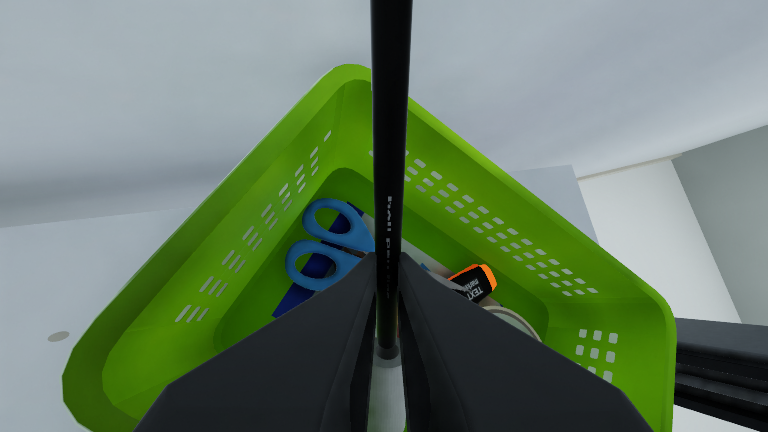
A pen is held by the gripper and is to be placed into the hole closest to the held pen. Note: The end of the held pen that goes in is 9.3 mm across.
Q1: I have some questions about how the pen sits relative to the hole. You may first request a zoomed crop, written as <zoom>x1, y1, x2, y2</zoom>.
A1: <zoom>310, 270, 440, 400</zoom>
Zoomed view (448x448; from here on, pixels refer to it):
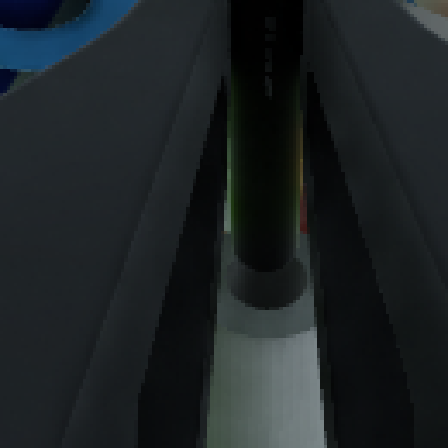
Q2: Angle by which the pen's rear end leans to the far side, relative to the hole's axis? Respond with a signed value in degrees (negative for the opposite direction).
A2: -17.4
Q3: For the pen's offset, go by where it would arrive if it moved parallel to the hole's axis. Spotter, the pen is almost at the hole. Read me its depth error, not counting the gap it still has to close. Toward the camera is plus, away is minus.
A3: -2.0 mm
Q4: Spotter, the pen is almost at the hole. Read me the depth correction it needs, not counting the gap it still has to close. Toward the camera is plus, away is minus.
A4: +2.0 mm
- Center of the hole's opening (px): (266, 277)
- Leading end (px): (264, 242)
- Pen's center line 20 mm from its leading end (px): (265, 148)
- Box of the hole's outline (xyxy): [225, 247, 307, 309]
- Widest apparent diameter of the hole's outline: 82 px
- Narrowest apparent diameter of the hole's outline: 62 px
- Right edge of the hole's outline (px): (308, 279)
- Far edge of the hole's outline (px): (267, 247)
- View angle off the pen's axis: 32.1°
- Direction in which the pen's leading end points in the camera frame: [0.00, 0.84, 0.54]
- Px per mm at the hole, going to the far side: 5.5
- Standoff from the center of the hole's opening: 3.9 mm
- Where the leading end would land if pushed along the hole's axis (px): (263, 266)
